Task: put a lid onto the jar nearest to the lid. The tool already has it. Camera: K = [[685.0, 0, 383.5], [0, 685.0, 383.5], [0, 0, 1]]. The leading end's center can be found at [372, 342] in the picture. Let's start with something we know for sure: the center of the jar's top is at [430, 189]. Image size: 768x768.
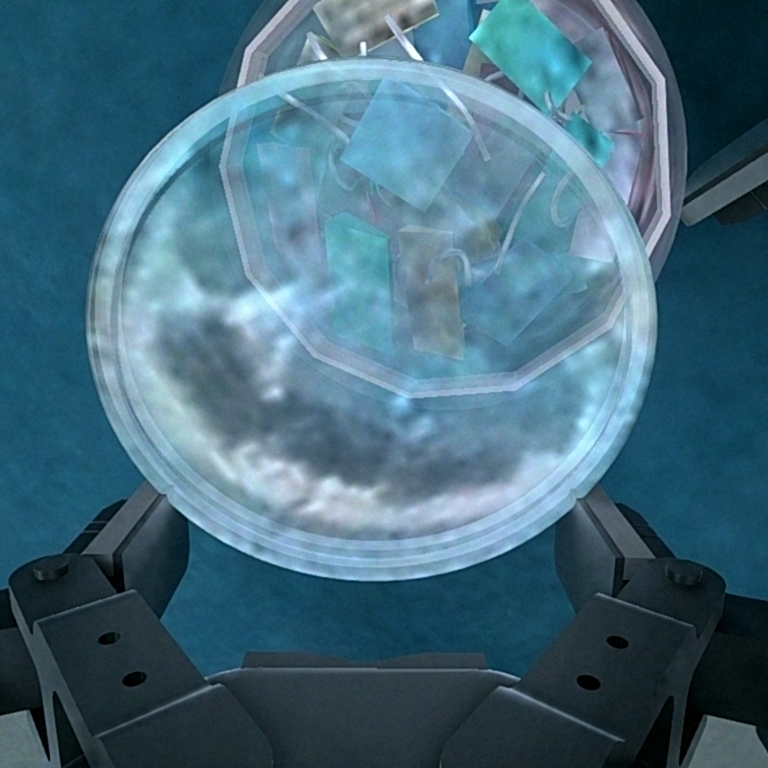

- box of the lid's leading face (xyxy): [109, 55, 634, 543]
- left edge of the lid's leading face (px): [115, 348]
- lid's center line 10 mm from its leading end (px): [371, 365]
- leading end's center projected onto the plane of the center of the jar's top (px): [395, 315]
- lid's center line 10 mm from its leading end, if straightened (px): [358, 359]

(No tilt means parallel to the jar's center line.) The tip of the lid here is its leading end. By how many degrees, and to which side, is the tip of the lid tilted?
14° to the left

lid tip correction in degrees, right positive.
14

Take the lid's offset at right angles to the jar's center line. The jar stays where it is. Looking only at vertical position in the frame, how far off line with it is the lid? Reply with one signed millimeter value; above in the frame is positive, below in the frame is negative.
-27.3 mm

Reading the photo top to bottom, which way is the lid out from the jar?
Toward the bottom

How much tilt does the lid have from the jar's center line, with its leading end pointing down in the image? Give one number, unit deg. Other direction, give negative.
-6

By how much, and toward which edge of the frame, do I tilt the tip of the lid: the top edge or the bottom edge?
6° toward the bottom edge

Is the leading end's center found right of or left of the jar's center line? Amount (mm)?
7.0 mm left
